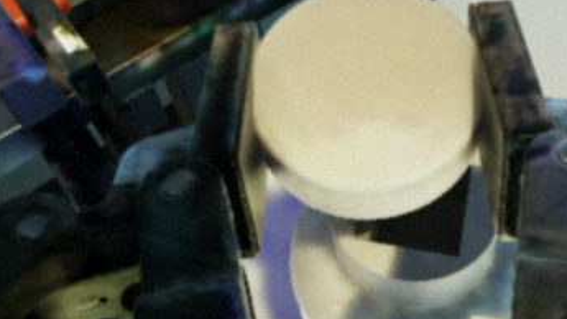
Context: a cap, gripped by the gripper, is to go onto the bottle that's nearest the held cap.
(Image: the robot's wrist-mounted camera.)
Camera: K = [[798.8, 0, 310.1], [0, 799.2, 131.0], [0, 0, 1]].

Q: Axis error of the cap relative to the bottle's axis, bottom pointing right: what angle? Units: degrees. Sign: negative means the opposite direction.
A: 0
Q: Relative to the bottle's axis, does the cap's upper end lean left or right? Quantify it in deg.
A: 0°
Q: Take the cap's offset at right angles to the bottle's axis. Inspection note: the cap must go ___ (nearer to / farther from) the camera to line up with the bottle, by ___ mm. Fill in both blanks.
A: Nearer to, 2.6 mm
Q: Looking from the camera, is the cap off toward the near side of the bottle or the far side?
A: Far side
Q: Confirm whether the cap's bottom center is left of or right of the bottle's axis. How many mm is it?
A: left, 8.4 mm
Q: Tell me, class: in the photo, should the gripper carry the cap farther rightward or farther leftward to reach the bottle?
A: It should carry it farther rightward.
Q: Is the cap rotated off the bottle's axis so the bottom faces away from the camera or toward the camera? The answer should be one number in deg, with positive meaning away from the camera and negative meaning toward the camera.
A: +7
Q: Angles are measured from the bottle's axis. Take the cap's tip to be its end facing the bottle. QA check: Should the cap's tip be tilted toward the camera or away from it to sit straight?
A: The tip should be tilted 7° toward the camera.
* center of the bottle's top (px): (413, 201)
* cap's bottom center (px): (367, 114)
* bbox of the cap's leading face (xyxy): [255, 21, 481, 220]
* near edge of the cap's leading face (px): (367, 220)
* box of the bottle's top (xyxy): [328, 130, 499, 281]
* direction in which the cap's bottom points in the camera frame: [0.09, 0.45, 0.89]
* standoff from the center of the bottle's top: 27.5 mm
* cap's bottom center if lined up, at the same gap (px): (415, 125)
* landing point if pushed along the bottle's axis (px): (372, 190)
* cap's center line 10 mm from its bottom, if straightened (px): (365, 80)
